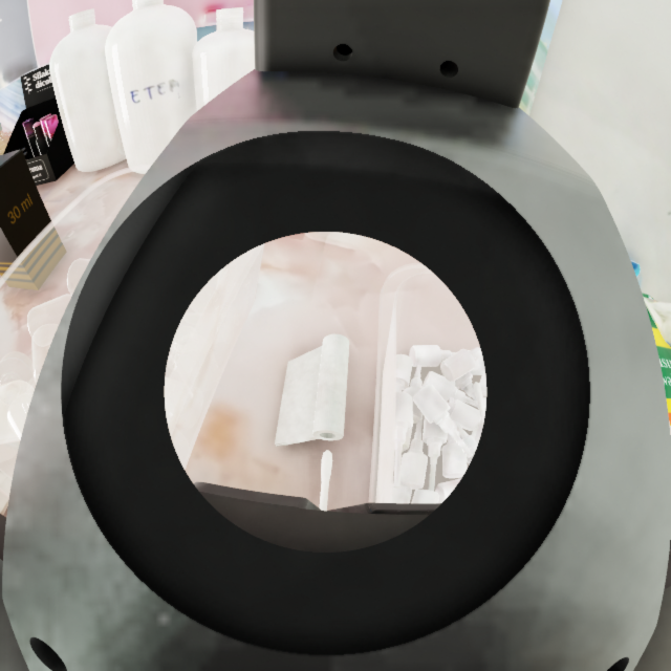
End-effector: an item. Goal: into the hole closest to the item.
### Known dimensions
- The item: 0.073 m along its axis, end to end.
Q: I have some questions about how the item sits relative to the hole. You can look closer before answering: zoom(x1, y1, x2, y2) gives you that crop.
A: zoom(260, 410, 370, 520)
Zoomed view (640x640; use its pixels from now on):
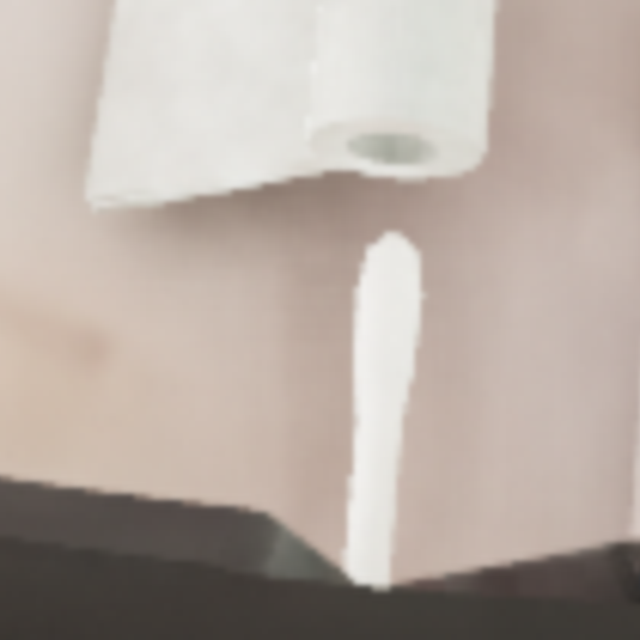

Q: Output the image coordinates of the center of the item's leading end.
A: (394,236)

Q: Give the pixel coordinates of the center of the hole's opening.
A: (394,149)

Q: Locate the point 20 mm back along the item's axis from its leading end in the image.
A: (371,525)

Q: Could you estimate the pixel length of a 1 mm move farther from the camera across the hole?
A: 4.6

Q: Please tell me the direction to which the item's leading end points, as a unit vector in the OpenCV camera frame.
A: [0.07, -0.80, 0.59]

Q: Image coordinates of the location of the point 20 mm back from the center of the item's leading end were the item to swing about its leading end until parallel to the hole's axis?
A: (369,525)

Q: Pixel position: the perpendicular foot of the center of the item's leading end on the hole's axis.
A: (385,255)

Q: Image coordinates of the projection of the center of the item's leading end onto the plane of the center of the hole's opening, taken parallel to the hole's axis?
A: (403,127)

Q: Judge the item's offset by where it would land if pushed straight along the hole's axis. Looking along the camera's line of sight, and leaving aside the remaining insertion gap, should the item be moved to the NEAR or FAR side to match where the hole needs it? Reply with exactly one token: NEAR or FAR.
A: FAR

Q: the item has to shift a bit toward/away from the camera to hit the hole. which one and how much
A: away, 4.8 mm

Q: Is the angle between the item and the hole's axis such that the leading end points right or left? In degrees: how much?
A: 0 deg
